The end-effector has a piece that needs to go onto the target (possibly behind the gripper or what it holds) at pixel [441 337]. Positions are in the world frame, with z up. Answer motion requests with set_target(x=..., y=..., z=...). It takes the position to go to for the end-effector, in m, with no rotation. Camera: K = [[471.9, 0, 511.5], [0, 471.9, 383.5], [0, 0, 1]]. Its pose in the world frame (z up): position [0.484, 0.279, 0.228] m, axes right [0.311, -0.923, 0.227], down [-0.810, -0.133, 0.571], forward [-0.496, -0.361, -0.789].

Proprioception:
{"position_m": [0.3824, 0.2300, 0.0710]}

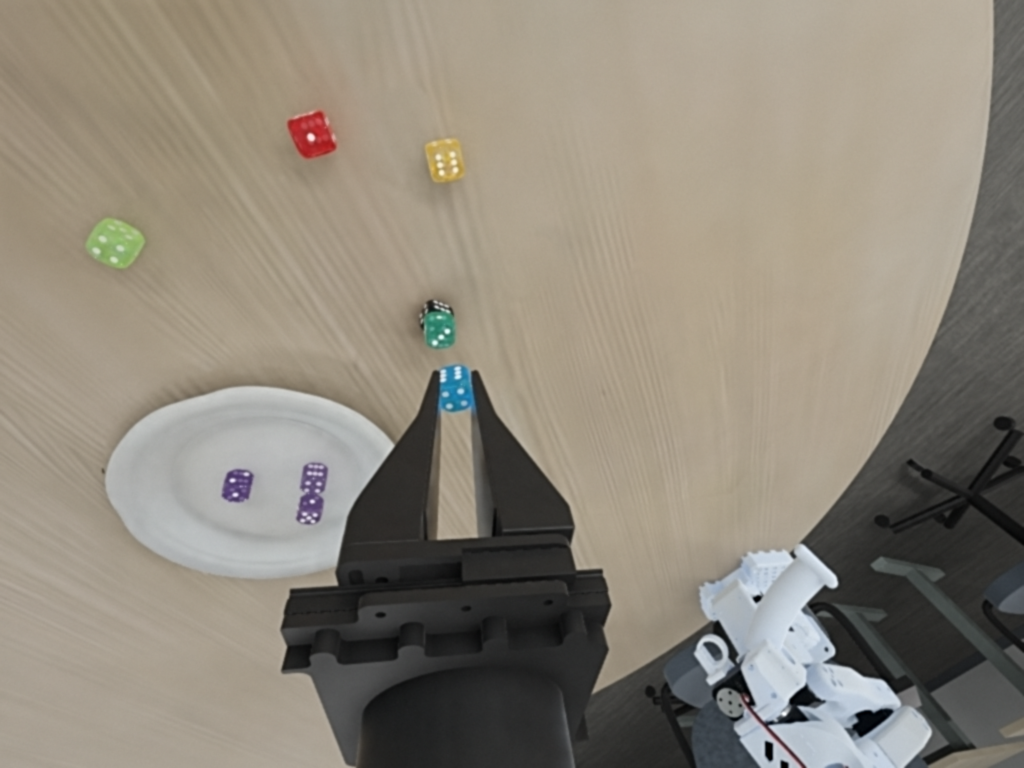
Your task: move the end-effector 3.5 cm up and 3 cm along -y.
set_target(x=0.3824, y=0.2000, z=0.1060)
